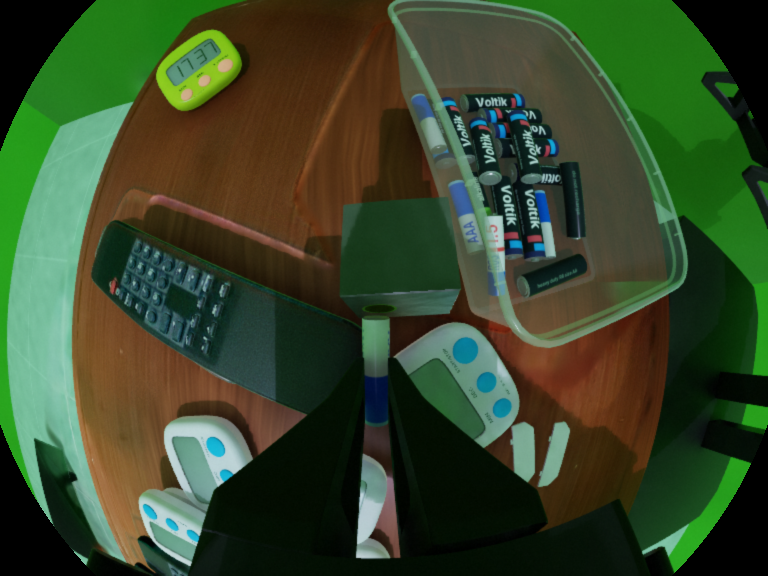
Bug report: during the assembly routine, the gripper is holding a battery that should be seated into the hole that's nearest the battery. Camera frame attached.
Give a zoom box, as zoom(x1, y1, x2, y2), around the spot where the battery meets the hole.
zoom(300, 290, 440, 430)
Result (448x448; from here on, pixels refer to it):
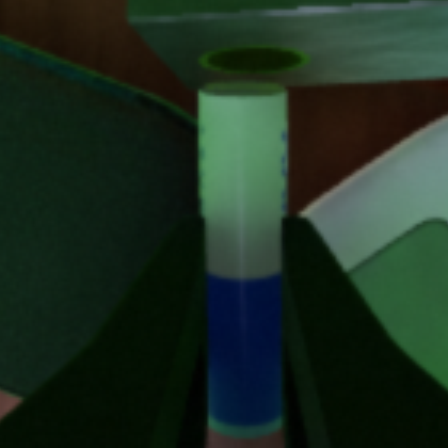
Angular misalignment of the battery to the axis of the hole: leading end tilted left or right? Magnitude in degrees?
0.6° right
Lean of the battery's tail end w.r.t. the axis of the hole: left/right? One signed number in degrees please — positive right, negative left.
-0.6
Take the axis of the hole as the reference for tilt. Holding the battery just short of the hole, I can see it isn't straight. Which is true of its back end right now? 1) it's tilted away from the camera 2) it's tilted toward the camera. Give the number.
1
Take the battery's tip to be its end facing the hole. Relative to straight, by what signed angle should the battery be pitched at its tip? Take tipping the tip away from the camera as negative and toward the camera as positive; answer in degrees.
-21.3°
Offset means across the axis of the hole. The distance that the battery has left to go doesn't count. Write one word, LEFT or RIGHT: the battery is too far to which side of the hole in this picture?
LEFT
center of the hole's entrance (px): [254, 60]
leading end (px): [242, 86]
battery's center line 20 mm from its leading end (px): [243, 248]
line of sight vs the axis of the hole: 75.5°
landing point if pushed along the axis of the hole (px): [242, 56]
